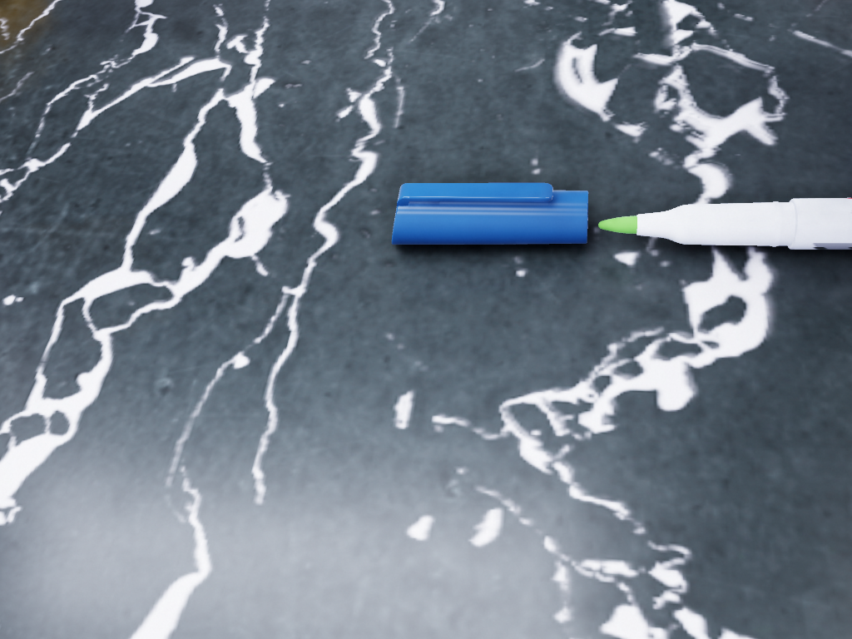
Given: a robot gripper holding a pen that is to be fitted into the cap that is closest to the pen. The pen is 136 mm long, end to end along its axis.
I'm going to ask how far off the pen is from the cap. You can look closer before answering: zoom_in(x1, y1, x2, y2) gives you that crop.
zoom_in(520, 130, 720, 330)
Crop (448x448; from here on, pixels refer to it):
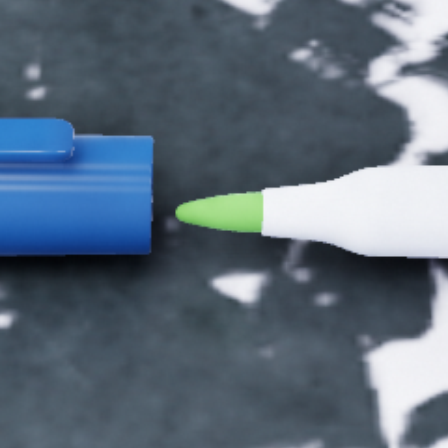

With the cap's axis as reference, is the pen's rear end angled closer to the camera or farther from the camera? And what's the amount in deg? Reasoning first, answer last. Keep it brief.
Leading end at (175, 212)
20 mm back along its center line: (404, 211)
If it were straight, that would be at (405, 213)
The difference has a component of 0.2 px farther from the camera
At about 1.46 px/mm, that's 0.2 / 1.46 = 0.1 mm
Its rear end leans asin(0.1 / 20) = 0° that way
Answer: 0°

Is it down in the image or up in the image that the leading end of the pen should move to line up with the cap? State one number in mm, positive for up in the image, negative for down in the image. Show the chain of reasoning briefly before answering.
Leading end at (175, 212), cap at (151, 195)
Gap along the axis ≈ 2.2 mm
Pushed straight in, it lands at (151, 212)
Its miss has a component of 17.4 px down in the image
Scale that way ≈ 10.97 px/mm
Offset = 17.4 / 10.97 = 1.6 mm
Answer: +1.6

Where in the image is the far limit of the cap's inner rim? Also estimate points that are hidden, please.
(151, 195)

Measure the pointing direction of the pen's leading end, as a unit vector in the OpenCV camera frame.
[-0.98, -0.01, 0.17]
